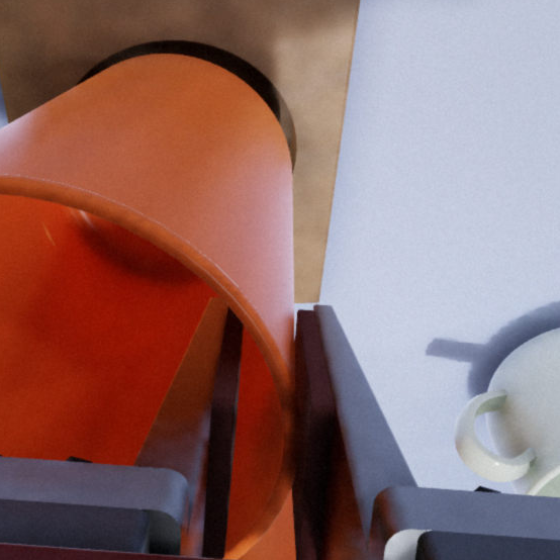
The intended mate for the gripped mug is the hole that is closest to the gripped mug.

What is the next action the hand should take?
Swing the gripped mug's rear end 10 deg right and 10 deg to the far side, pivoting on its leading end. Shift the gripped mug 1 mm right. Then slide it straight in.

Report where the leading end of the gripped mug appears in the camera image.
x=174, y=172

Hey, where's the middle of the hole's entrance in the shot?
x=178, y=154

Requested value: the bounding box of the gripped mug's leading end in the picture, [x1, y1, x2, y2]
[58, 53, 292, 274]

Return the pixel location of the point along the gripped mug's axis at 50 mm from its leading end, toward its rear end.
x=128, y=254

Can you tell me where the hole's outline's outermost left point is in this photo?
x=57, y=145

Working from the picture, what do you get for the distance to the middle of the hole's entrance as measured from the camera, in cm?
21.2 cm

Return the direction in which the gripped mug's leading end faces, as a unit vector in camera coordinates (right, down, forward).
[0.10, -0.45, 0.89]

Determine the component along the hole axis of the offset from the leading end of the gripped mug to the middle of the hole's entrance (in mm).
10 mm

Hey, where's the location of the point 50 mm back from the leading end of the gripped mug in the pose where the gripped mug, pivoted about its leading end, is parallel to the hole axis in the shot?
x=166, y=289

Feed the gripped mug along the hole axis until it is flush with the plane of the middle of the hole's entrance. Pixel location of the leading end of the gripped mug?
x=175, y=154
